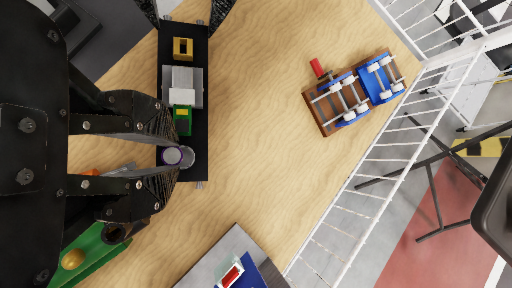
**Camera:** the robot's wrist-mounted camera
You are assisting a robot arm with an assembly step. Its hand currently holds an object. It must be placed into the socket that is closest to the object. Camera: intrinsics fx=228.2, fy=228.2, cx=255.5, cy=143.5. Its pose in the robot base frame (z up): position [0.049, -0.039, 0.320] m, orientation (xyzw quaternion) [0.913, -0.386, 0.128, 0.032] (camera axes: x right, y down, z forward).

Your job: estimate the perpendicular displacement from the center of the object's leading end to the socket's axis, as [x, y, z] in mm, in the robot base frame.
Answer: [4.4, -6.6, 0.0]
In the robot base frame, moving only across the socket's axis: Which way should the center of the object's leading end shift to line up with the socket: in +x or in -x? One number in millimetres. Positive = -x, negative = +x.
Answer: -4.4
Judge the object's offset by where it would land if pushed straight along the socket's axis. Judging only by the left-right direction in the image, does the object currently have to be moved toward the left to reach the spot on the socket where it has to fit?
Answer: No
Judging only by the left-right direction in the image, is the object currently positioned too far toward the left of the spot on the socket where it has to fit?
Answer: Yes
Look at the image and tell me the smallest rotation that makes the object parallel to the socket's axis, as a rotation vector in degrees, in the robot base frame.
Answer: [0, -1, 0]
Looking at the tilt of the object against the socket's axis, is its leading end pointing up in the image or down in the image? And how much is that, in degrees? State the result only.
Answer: 1 degree down
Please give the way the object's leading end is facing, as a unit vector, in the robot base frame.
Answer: [-0.02, -0.01, -1.00]
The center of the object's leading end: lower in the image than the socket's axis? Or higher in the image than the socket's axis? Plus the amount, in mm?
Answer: 1.4 mm higher
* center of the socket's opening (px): (182, 157)
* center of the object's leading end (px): (173, 155)
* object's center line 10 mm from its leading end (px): (172, 155)
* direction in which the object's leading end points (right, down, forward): [-0.27, 0.06, 0.96]
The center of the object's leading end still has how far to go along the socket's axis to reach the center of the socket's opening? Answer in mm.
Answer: Unclear when looking along the axis: about 0 to 15 mm. A look from the side would settle it.
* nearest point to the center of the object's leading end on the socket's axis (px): (182, 157)
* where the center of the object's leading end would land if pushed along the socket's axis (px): (173, 155)
